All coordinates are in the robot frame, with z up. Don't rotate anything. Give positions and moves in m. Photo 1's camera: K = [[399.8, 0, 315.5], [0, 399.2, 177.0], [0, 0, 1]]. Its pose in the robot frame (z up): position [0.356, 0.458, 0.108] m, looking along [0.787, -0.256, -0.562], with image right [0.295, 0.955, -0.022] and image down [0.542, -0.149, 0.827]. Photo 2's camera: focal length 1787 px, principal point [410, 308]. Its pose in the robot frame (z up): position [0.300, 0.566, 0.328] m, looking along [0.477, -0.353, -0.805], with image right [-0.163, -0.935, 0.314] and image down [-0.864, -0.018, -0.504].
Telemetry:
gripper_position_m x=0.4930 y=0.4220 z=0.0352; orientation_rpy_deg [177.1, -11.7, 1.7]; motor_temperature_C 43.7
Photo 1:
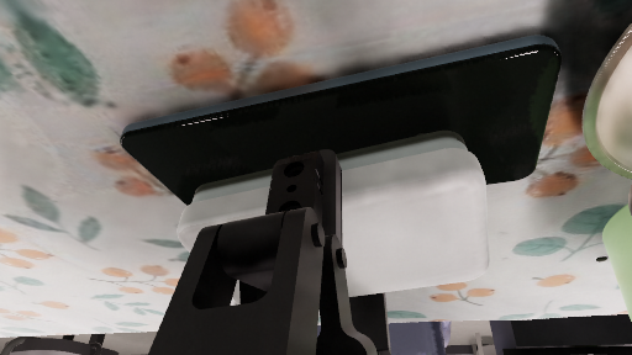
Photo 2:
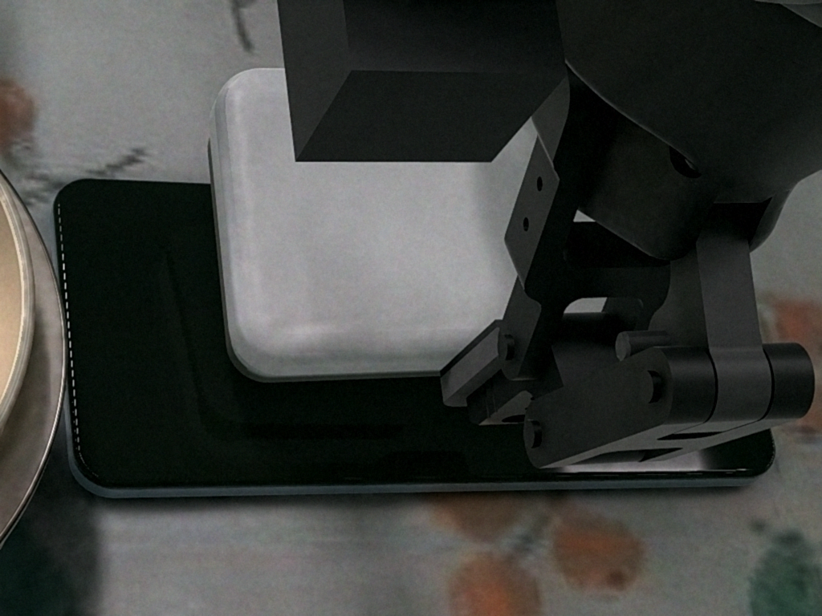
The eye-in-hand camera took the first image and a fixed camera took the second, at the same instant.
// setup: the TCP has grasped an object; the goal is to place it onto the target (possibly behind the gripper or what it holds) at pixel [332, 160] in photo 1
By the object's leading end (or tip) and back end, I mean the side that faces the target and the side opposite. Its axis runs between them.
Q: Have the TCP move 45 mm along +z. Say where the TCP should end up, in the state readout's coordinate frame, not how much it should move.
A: x=0.4930 y=0.4220 z=0.0802
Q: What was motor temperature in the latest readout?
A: 43.7 C
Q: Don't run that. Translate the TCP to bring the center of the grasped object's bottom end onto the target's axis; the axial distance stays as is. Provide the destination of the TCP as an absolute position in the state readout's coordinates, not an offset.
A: x=0.4822 y=0.4234 z=0.0352
